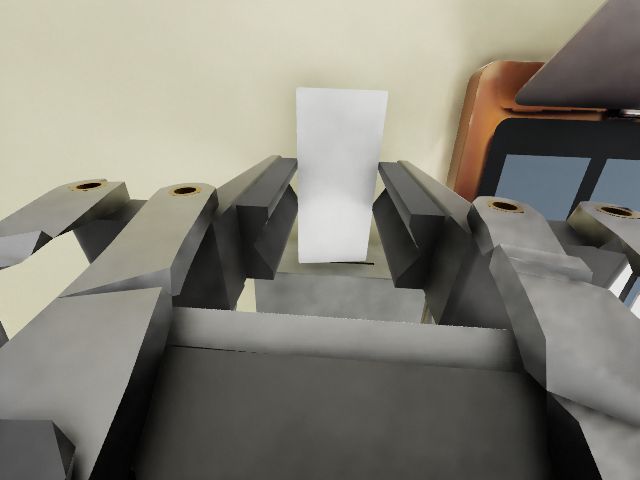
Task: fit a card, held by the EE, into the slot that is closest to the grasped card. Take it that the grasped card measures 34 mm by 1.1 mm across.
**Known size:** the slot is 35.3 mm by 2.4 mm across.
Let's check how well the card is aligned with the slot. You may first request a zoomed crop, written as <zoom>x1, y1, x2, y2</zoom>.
<zoom>180, 0, 500, 320</zoom>
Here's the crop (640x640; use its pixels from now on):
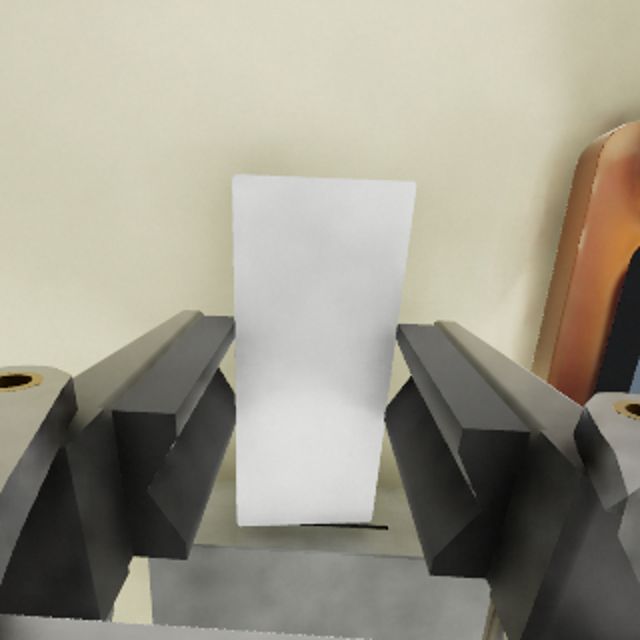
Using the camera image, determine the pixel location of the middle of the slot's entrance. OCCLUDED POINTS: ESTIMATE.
(320,524)
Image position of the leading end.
(305,522)
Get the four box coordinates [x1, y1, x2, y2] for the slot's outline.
[253, 518, 388, 529]
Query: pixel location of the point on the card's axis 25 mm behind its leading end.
(310,430)
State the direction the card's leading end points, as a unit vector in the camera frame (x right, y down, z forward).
[-0.03, 0.88, 0.46]
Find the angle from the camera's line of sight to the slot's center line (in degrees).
64
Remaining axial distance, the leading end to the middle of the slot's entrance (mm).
3 mm
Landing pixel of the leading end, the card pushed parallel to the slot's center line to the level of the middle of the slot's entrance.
(304,532)
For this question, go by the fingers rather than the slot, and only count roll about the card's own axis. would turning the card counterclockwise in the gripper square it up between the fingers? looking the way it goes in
no
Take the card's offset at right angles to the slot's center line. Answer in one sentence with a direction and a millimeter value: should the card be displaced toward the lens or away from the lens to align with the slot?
It should be displaced 6 mm away from the lens.
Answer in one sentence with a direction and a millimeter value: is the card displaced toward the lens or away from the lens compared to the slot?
It is displaced 6 mm toward the lens.
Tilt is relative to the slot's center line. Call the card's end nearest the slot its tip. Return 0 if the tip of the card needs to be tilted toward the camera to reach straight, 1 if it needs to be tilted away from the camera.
0
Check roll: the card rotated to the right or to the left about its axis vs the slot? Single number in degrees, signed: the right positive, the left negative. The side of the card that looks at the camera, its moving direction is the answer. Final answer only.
10
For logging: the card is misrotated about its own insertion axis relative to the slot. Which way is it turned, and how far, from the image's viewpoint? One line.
counterclockwise 10 degrees
